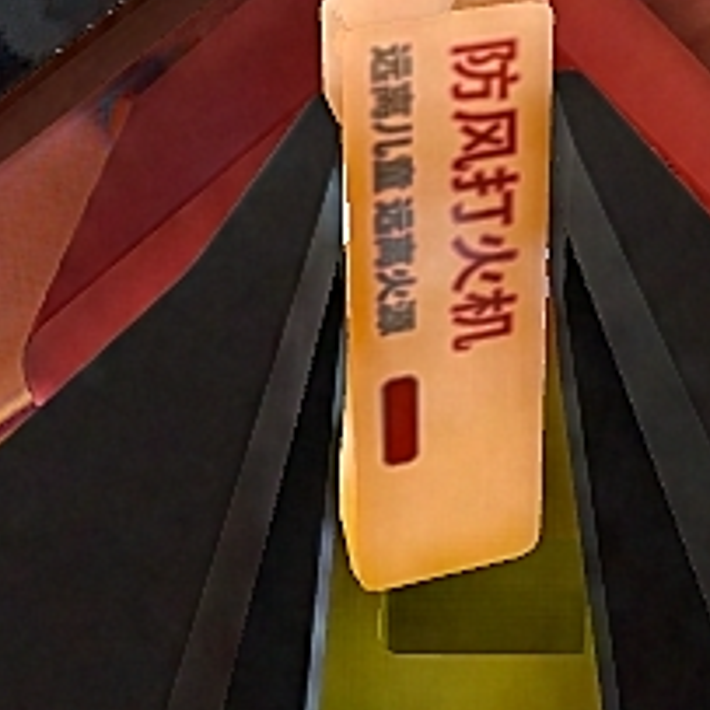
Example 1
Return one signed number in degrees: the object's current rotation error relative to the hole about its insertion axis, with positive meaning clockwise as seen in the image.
-15

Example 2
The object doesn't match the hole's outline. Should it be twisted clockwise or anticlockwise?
clockwise

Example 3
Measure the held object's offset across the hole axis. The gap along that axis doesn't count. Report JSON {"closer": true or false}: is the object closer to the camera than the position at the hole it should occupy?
{"closer": false}

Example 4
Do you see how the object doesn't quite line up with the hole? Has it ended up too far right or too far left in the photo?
It's ended up too far left.

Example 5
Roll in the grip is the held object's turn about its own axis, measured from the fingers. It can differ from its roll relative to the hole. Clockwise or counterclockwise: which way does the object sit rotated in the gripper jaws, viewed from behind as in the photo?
Counterclockwise
